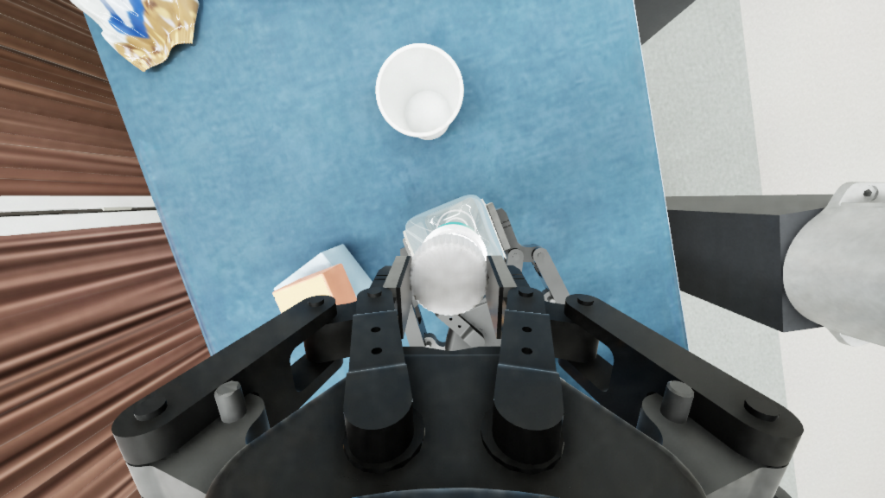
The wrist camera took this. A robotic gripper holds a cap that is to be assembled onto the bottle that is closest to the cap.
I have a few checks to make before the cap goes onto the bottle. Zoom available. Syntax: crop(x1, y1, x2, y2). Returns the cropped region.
crop(390, 200, 500, 310)
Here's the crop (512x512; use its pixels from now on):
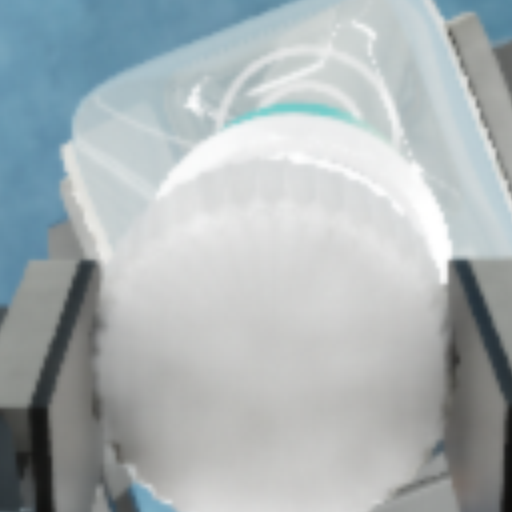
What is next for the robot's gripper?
Swing the cap's tail end 12° toward the top of the picture, pivoting on its leading end. Move the cap 0.002 m right and 0.002 m toward the top of the picture. Then guide it straight on.
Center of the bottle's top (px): x=291, y=294
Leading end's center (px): x=271, y=321
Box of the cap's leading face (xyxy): [97, 154, 447, 476]
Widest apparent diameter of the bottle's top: 277 px
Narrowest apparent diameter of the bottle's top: 270 px
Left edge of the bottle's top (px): x=151, y=293
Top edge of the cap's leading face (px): x=272, y=153
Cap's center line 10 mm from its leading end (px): x=272, y=362
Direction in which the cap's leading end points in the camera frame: [0.02, -0.35, 0.94]
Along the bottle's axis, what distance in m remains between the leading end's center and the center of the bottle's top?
Can't tell exactly when looking along the axis: roughly 0.000 to 0.017 m. A look from the side would help.
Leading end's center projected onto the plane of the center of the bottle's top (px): x=273, y=309
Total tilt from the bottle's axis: 12°
